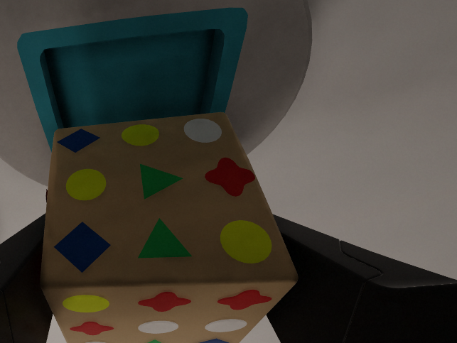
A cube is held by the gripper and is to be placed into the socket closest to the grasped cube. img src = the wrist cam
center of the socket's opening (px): (132, 111)
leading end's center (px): (140, 175)
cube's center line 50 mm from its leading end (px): (155, 303)

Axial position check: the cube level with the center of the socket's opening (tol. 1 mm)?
no
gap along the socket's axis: 1.67 cm
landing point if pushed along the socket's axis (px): (135, 143)

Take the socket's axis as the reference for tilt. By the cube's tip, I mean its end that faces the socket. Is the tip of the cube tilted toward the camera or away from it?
away

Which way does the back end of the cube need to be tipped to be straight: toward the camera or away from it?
The back end needs to be tipped away from the camera.

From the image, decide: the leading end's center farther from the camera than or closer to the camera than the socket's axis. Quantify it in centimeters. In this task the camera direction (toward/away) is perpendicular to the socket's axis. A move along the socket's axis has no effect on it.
farther, 1.80 cm
